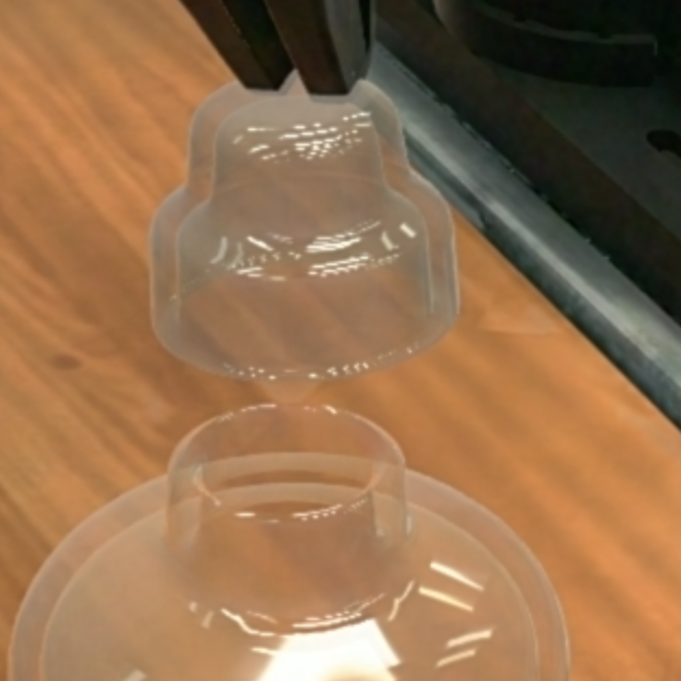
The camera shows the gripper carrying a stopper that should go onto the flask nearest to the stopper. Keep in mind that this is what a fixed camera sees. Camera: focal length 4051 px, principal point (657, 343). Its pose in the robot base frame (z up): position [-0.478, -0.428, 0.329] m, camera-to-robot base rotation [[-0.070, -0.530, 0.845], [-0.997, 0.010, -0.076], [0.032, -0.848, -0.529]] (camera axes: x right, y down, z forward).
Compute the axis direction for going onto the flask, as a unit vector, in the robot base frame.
[0.00, 0.00, -1.00]
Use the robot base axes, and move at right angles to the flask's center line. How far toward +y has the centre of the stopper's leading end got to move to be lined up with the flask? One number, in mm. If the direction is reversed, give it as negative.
2.8
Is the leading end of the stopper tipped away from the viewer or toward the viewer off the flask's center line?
Toward
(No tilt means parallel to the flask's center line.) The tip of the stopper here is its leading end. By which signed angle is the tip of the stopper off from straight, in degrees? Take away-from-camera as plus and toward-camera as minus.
-6°
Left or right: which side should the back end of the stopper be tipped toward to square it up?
Right
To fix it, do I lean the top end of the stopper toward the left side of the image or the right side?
Right side
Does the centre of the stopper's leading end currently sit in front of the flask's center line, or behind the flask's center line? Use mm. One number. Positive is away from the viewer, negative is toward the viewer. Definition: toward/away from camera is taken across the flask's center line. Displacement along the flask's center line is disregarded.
0.6
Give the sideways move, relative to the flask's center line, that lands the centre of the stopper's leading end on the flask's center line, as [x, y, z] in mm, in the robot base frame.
[-0.6, 2.8, 0.0]
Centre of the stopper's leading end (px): (306, 317)
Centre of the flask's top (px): (286, 458)
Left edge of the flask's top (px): (171, 460)
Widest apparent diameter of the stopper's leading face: 307 px
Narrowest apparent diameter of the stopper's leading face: 131 px
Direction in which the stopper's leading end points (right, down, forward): [0.02, 0.90, 0.44]
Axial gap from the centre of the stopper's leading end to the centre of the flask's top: 20.9 mm
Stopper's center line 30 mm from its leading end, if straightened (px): (303, 110)
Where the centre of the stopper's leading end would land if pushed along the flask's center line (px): (308, 455)
